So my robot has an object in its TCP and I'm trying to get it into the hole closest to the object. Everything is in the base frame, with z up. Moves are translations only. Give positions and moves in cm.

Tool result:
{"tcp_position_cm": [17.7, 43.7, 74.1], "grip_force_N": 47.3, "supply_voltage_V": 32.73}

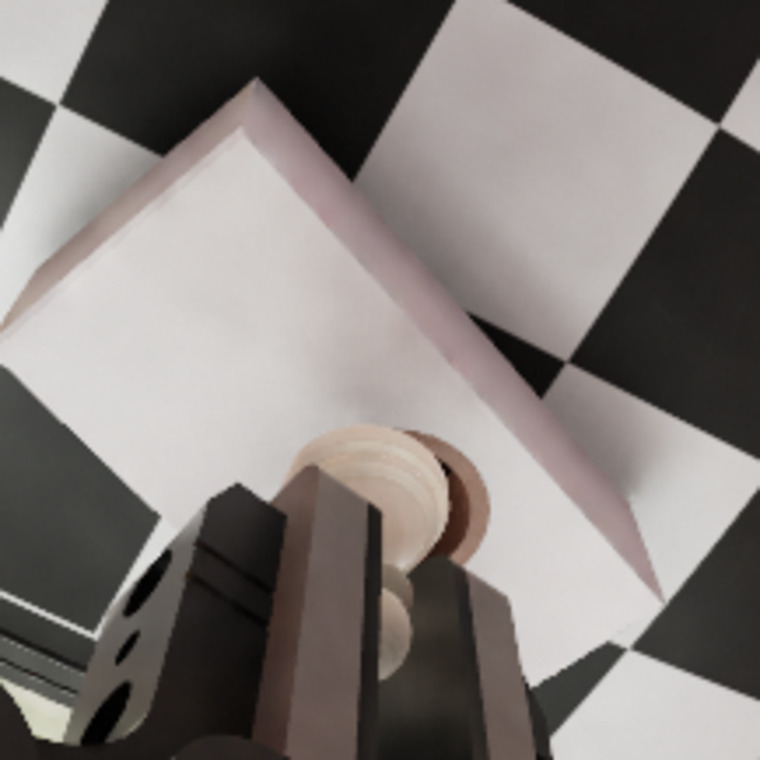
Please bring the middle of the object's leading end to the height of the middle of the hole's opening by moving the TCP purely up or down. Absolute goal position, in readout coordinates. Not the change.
[17.7, 43.7, 72.7]
